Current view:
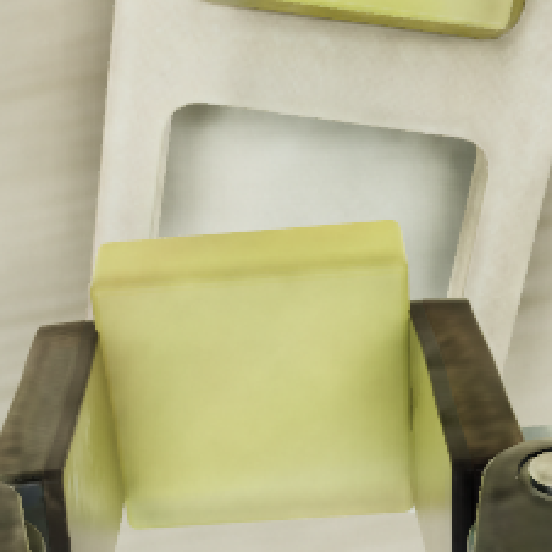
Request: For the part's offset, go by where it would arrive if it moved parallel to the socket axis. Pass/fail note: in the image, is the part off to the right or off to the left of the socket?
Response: Off to the left
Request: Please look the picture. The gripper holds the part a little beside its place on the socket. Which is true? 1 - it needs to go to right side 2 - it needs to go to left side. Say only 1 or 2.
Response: 1
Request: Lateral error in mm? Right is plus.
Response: -4.9 mm
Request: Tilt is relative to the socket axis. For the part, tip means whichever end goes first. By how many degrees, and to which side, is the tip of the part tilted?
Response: 3° to the left
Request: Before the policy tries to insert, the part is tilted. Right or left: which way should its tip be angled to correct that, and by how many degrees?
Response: Right, 3 degrees
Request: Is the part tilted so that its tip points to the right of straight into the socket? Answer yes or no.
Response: no
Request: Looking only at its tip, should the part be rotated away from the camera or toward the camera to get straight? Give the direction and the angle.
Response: Away from the camera, 10°
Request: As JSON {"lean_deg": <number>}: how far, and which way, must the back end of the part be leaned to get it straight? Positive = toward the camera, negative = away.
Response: {"lean_deg": 10}
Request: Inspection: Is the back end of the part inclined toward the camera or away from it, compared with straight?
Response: The back end is inclined 10° away from the camera.
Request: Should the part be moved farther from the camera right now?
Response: No
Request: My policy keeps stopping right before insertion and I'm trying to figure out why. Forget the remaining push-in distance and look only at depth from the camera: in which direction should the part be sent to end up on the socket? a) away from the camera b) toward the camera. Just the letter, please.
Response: b
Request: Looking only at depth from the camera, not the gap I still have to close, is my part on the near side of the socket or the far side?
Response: It's on the far side.
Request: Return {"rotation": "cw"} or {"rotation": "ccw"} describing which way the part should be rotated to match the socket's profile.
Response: {"rotation": "cw"}
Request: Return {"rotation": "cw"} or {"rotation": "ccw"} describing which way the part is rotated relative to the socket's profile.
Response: {"rotation": "ccw"}
